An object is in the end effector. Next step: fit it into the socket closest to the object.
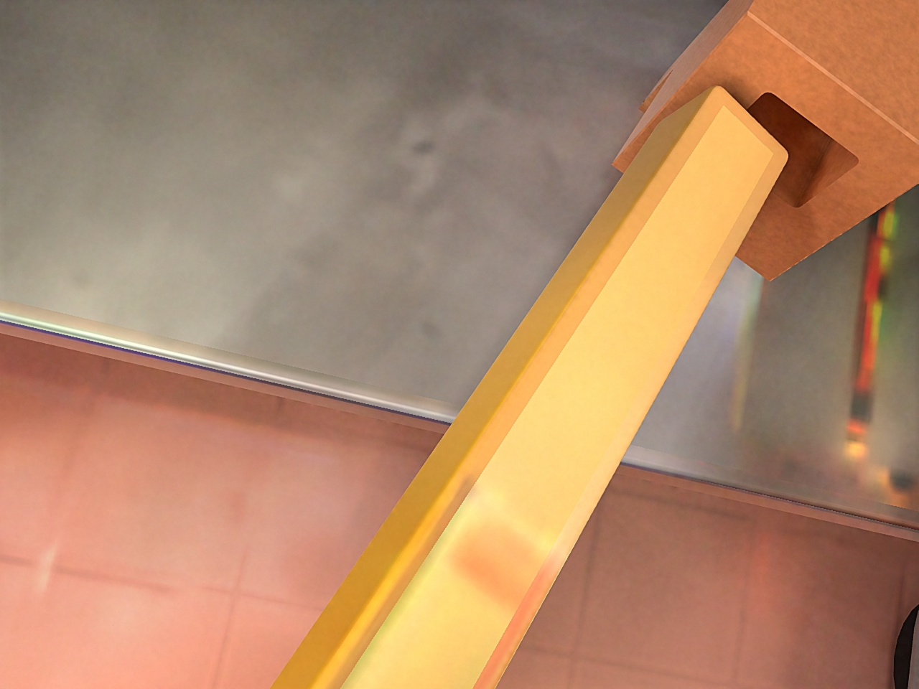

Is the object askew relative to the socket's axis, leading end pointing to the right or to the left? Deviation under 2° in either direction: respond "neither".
neither
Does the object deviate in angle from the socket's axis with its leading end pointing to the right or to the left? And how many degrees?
1° right
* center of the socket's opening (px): (782, 152)
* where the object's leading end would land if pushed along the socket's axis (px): (730, 124)
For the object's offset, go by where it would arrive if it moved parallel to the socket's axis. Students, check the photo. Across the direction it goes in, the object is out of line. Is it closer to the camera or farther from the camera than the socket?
Closer
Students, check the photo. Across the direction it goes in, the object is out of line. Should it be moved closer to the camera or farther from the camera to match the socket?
Farther
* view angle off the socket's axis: 44°
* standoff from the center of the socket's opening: 3.7 mm
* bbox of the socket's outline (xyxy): [709, 89, 862, 210]
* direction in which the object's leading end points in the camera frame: [0.53, -0.77, 0.37]
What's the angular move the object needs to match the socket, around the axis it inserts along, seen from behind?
9 degrees counterclockwise
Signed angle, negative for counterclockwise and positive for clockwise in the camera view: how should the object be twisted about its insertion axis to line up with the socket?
-9°
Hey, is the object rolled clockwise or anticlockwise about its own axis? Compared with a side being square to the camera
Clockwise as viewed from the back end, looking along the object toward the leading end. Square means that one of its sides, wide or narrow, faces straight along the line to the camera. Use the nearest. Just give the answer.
clockwise
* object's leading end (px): (724, 134)
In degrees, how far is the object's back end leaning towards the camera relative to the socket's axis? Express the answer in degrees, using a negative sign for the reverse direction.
-5
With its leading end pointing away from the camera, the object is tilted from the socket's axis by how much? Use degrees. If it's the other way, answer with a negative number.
-5
